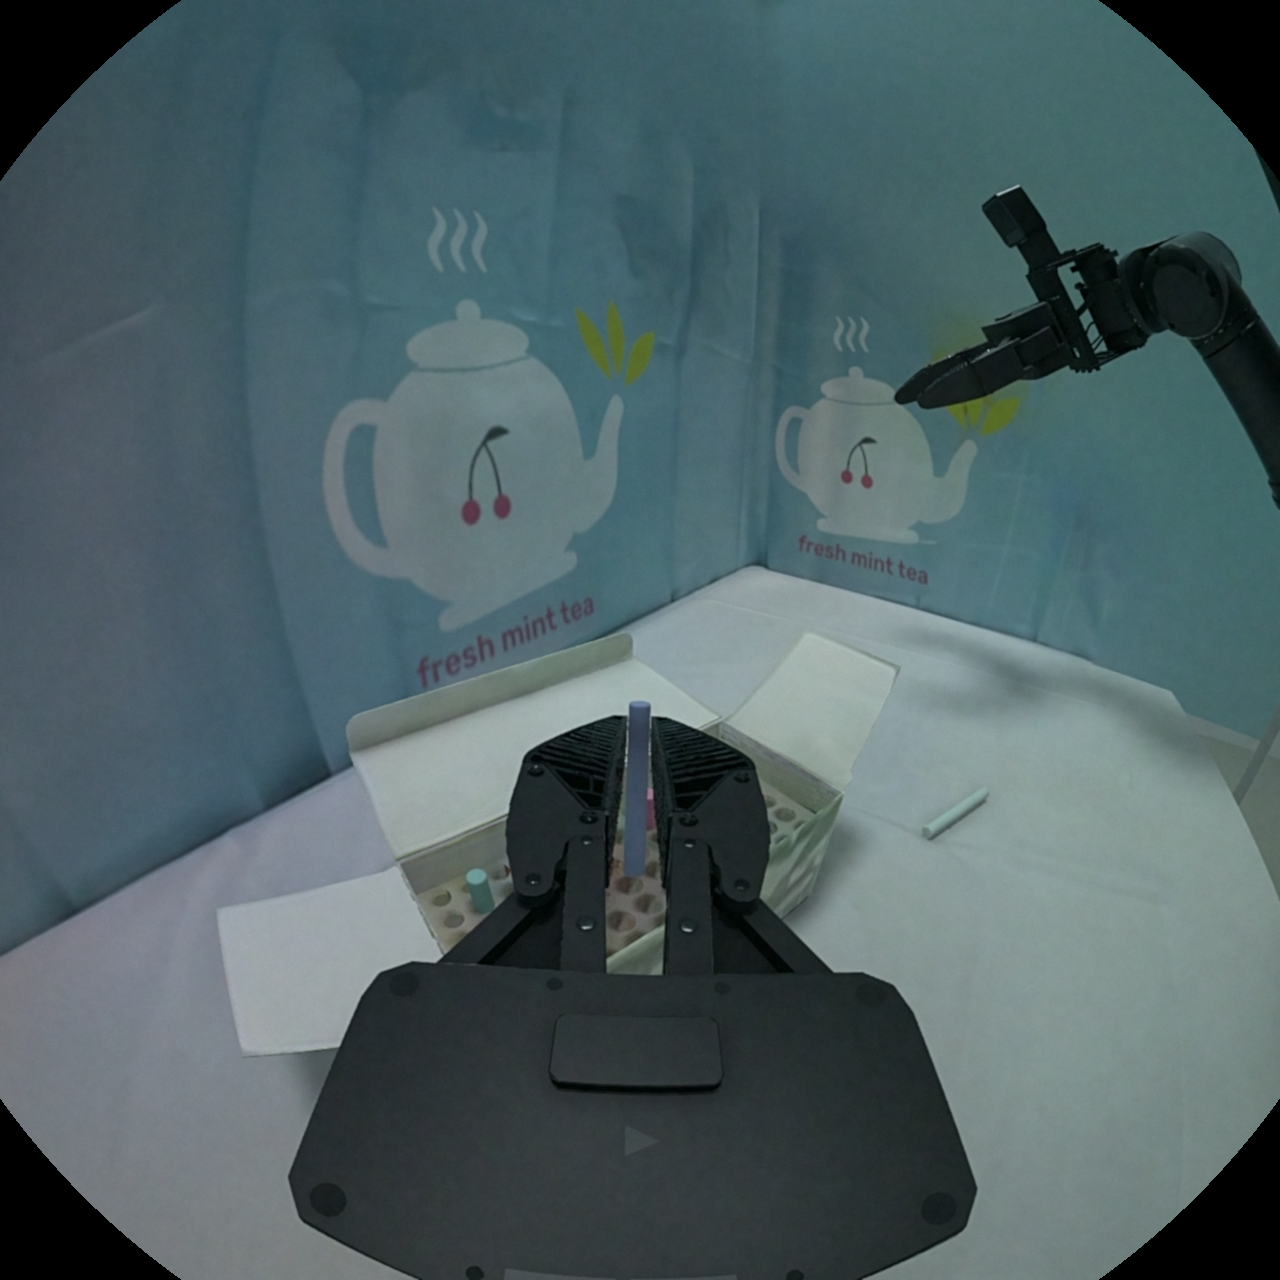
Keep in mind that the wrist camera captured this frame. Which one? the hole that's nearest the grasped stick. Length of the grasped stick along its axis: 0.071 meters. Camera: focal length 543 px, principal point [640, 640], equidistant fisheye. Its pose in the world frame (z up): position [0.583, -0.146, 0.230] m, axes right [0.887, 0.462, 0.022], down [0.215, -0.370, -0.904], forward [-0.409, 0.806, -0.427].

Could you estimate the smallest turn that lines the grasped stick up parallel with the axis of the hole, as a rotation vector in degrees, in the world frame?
[15, 7, 0]
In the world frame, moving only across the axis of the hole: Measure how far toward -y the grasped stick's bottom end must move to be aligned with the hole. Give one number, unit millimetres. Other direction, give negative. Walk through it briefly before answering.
Move to the right ≈ -0.3 mm, along [0.89, 0.46, 0.00]
Move away from the viewer ≈ -3.8 mm, along [-0.46, 0.89, 0.00]
y: -0.3 × 0.46 + -3.8 × 0.89 = -3.5 mm
=> +3.5
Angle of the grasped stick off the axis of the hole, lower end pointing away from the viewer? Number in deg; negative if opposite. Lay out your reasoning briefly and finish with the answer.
If it were straight, the grasped stick would be seen about 40° from end-on
It's seen about 57° from end-on
Its back end leans 57 - 40 = 17° away from the viewer, so its lower end points toward the viewer
=> -17
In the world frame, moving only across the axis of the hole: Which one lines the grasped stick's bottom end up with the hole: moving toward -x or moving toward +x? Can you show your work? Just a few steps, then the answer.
Move to the right ≈ -0.3 mm, along [0.89, 0.46, 0.00]
Move away from the viewer ≈ -3.8 mm, along [-0.46, 0.89, 0.00]
x: -0.3 × 0.89 + -3.8 × -0.46 = 1.5 mm
=> +x
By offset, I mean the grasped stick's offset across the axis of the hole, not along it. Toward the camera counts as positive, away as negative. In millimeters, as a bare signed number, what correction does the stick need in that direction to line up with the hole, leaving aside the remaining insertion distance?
3.8
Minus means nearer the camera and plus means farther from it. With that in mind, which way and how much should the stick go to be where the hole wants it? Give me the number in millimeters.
-3.8 mm
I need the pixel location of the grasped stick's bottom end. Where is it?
[633, 871]
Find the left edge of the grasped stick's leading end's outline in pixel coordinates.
[623, 871]
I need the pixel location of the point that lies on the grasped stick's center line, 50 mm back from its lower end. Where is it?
[638, 757]
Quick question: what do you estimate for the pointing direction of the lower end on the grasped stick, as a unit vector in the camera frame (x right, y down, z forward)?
[-0.03, 0.99, 0.14]
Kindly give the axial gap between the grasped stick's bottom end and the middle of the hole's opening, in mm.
4.5 mm
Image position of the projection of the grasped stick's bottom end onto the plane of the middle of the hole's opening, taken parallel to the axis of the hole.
[633, 878]
